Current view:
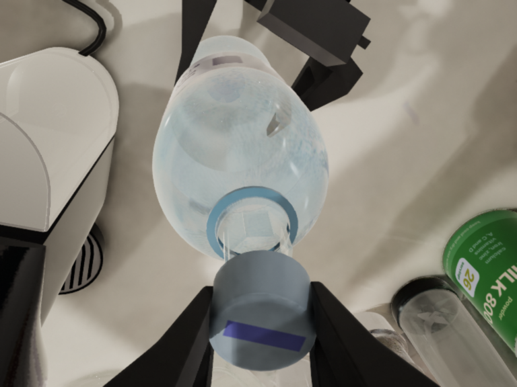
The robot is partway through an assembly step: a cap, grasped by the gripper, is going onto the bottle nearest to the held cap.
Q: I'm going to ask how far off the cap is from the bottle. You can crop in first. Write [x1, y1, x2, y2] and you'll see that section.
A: [170, 217, 340, 387]
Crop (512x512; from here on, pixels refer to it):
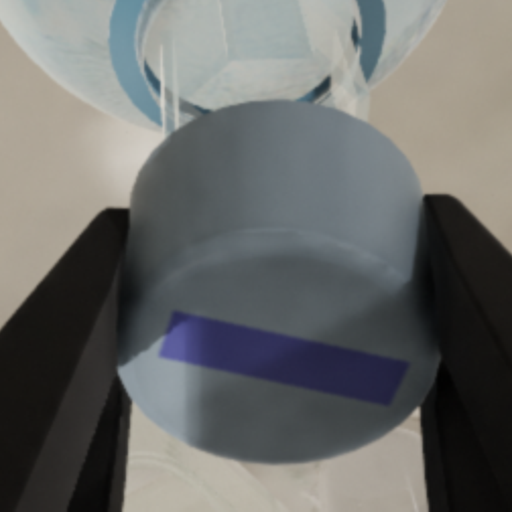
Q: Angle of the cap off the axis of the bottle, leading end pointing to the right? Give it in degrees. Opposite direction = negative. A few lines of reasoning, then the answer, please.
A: Leading end at [277, 219]
10 mm back along its center line: [277, 297]
If it were straight, that would be at [290, 295]
The difference has a component of 13.6 px to the left
At about 11.27 px/mm, that's 13.6 / 11.27 = 1.2 mm
Its tail end leans asin(1.2 / 10) = 7° that way, so its leading end points to the right
So: 7
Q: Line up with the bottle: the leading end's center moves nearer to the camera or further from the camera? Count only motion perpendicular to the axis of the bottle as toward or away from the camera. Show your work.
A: Leading end at [277, 219], bottle at [267, 133]
Gap along the axis ≈ 11.0 mm
Pushed straight on, it lands at [264, 148]
Its miss has a component of 15.1 px further from the camera
Scale that way ≈ 7.65 px/mm
Offset = 15.1 / 7.65 = 2.0 mm
So: Nearer
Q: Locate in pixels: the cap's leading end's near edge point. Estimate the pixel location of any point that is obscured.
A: [255, 100]
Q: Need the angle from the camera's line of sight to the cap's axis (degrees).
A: 42°
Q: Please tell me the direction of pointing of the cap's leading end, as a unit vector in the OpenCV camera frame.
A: [0.01, -0.47, 0.88]
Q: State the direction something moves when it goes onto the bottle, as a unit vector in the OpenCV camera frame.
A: [-0.11, -0.45, 0.88]
